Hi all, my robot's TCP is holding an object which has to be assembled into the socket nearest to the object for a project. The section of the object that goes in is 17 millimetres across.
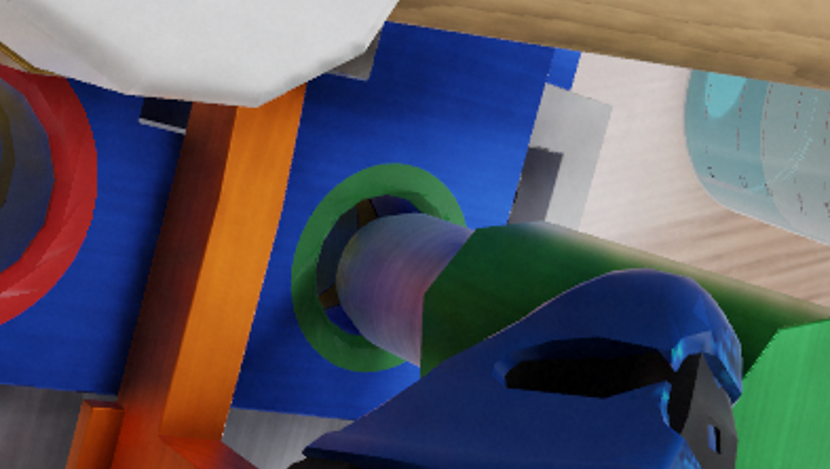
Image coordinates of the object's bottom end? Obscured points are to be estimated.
(384, 272)
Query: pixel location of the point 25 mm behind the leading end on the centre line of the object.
(511, 326)
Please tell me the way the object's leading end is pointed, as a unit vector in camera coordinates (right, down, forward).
[-0.55, -0.23, 0.80]
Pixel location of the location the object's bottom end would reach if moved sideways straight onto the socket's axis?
(395, 274)
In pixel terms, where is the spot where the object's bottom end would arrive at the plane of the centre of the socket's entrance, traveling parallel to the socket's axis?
(373, 268)
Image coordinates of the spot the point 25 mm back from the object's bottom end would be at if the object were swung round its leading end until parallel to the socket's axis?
(513, 325)
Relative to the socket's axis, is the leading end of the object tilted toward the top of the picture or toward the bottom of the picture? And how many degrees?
0 deg
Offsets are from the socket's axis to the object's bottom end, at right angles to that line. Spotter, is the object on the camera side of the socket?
Yes
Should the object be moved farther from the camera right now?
Yes
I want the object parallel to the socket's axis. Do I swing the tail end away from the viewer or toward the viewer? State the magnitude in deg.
1 deg away
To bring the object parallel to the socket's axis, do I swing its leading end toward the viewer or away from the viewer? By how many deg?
1 deg toward
